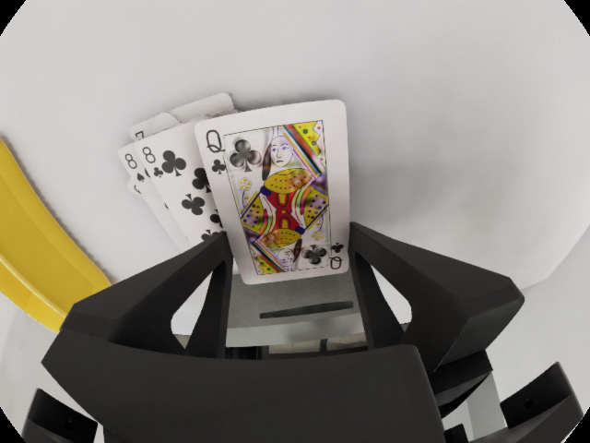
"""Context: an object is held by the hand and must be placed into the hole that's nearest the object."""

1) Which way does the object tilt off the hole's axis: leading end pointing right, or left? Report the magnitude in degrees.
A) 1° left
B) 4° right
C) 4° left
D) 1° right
C
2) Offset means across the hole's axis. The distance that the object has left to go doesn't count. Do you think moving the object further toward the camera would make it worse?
No
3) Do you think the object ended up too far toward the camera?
No
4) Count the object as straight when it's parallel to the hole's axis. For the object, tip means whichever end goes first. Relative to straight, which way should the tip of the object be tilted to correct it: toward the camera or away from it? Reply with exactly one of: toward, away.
away
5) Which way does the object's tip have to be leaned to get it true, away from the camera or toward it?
Away
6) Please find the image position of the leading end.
[296, 279]
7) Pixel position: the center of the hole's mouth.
[306, 310]
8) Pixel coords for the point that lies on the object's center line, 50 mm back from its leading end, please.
[280, 192]
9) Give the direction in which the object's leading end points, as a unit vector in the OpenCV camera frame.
[0.13, 0.82, 0.56]
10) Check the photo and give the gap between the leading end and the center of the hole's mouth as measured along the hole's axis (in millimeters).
34.2 mm
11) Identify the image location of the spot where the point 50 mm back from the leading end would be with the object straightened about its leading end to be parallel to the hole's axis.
[274, 205]
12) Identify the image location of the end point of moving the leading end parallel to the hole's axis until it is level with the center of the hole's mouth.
[304, 307]
